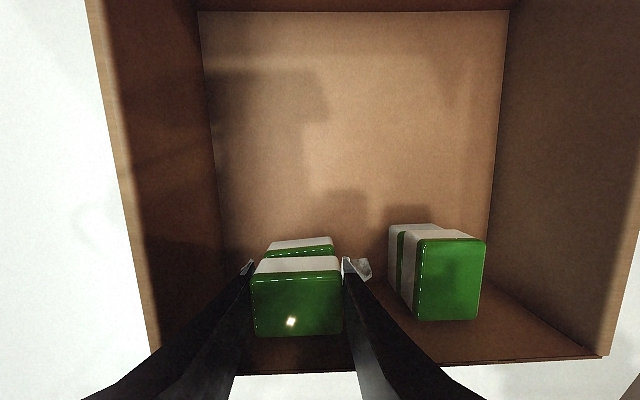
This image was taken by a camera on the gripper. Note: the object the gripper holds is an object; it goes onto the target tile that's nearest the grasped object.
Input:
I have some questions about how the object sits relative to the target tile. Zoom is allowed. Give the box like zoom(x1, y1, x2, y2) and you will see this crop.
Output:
zoom(250, 220, 380, 350)
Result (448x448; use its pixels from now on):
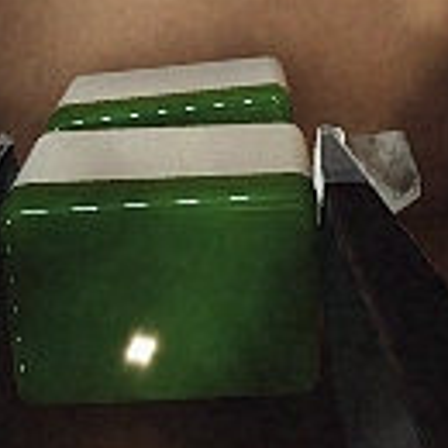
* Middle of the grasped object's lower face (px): (175, 210)
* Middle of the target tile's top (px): (176, 193)
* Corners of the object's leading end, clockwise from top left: (38, 127), (301, 117), (303, 288), (55, 299)
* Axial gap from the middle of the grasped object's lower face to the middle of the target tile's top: 6 mm
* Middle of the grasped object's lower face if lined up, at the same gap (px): (174, 211)
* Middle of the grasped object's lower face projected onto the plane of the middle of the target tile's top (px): (177, 192)
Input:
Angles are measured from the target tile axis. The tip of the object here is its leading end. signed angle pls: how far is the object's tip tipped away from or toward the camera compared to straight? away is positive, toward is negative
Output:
-3°
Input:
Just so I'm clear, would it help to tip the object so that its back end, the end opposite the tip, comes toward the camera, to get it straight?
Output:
Yes
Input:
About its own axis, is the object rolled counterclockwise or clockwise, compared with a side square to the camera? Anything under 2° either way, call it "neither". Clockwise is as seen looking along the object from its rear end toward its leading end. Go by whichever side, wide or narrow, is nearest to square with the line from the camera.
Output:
Counterclockwise
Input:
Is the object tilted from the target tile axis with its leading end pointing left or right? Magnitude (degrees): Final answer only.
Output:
0°
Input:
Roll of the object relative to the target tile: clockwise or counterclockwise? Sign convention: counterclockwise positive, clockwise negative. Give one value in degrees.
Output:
-3
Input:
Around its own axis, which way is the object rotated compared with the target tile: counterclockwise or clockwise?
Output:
Clockwise
